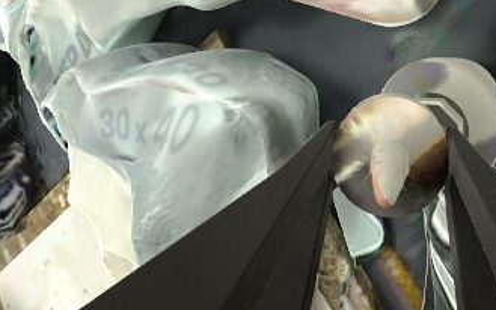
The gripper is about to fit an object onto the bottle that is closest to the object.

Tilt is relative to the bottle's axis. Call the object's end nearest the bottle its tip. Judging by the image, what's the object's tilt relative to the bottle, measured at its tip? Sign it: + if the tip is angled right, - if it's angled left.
-14.9°
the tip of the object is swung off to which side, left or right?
left
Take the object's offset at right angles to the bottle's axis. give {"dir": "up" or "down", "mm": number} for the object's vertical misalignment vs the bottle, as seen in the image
{"dir": "up", "mm": 2.4}
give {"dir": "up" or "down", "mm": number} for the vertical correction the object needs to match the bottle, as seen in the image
{"dir": "down", "mm": 2.4}
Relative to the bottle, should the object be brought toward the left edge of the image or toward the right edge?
It should be brought toward the right edge.
